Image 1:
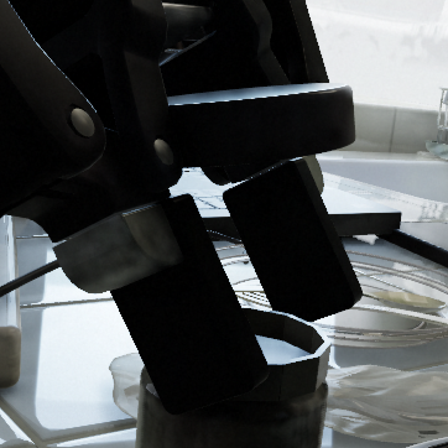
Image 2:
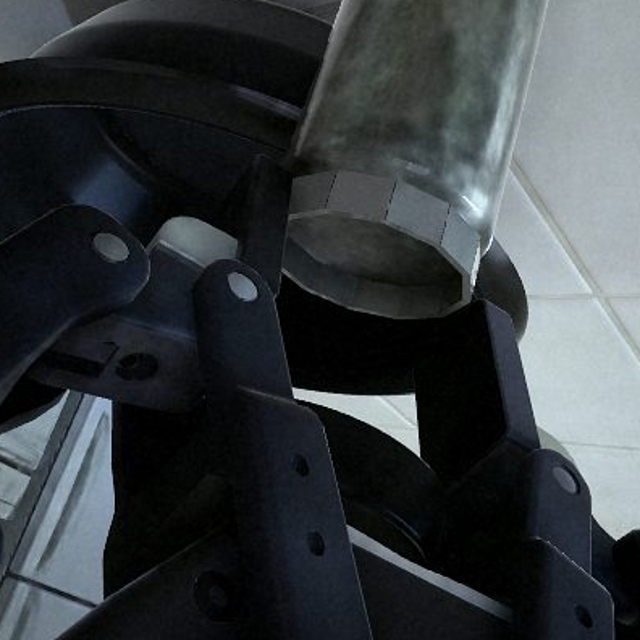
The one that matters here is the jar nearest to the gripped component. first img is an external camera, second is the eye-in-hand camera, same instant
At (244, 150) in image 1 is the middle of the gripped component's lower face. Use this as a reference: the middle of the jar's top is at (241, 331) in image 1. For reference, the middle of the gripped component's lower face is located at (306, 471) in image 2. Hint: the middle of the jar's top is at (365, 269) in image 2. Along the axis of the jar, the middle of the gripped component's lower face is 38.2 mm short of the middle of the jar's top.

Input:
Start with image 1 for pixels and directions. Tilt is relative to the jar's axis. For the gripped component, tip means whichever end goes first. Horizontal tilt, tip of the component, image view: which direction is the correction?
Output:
Left
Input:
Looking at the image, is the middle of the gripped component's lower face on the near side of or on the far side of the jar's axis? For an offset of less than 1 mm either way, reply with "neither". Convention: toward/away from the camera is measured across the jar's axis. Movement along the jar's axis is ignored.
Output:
neither
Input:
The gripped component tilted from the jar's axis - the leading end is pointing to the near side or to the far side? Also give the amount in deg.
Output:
Far side, 1 degree
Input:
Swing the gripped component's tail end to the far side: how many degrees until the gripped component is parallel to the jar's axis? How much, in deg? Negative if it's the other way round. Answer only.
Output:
1
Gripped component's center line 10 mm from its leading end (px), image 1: (239, 99)
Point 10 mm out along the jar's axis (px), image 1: (245, 286)
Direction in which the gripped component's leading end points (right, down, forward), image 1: [0.09, 0.95, 0.28]
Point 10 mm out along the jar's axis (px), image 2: (350, 319)
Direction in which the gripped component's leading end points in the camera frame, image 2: [0.29, -0.74, 0.60]
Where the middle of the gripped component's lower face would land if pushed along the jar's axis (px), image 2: (368, 262)
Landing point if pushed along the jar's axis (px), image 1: (227, 329)
